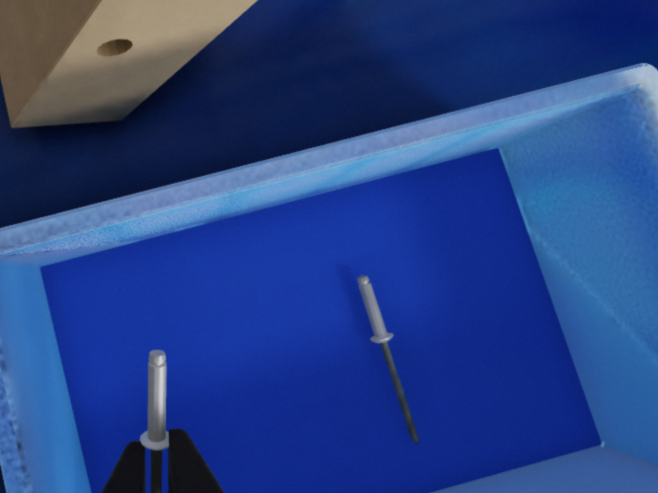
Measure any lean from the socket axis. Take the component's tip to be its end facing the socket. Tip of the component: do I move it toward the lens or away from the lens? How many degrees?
Away from the lens, 19°
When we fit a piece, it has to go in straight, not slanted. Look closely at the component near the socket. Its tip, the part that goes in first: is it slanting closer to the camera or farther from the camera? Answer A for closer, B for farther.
A
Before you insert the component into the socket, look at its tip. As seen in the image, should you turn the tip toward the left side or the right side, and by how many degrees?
The left side, 13 degrees
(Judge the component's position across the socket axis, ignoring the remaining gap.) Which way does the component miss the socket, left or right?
left
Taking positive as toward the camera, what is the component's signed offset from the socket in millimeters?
+7.6 mm
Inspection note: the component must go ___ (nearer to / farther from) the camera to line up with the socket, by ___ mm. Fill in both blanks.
Farther from, 7.6 mm
